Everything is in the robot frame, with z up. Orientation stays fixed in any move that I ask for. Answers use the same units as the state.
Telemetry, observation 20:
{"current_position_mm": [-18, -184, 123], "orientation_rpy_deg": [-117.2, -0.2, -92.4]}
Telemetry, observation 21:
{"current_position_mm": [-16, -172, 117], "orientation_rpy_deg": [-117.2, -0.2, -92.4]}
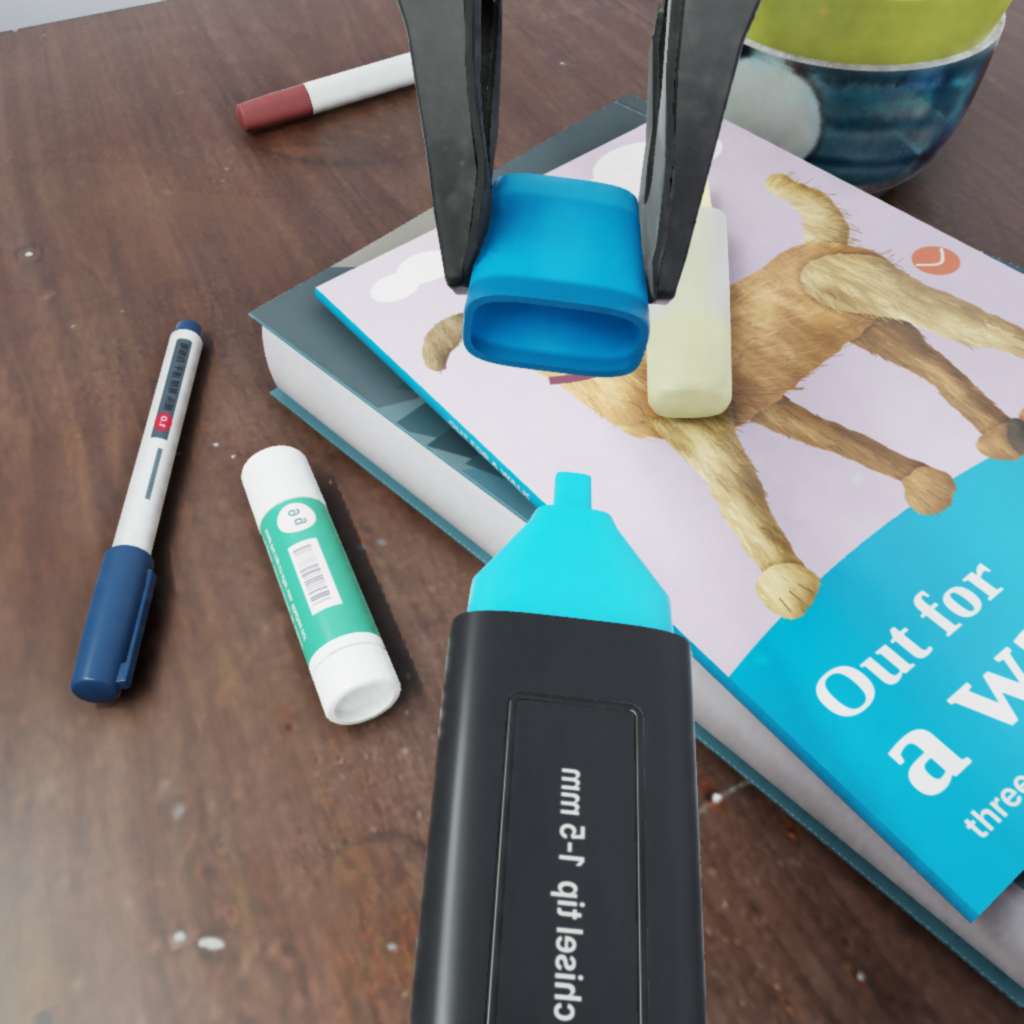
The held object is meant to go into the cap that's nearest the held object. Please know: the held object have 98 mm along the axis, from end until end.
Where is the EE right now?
[-16, -172, 117]
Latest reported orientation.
[-117.2, -0.2, -92.4]
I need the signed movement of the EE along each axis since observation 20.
[2, 12, -6]
